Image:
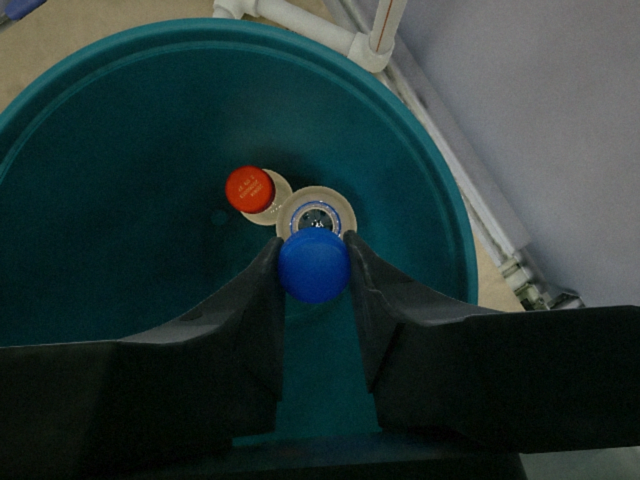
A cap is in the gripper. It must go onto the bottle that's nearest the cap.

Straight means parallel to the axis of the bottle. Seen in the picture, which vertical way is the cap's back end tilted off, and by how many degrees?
Down, 13°
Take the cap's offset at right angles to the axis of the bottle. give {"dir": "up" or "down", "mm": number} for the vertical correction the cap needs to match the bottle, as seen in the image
{"dir": "up", "mm": 15.4}
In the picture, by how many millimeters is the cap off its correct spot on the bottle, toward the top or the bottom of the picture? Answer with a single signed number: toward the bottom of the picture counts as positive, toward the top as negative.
+15.4 mm
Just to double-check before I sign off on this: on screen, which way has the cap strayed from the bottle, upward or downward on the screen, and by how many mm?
Downward, 15.4 mm
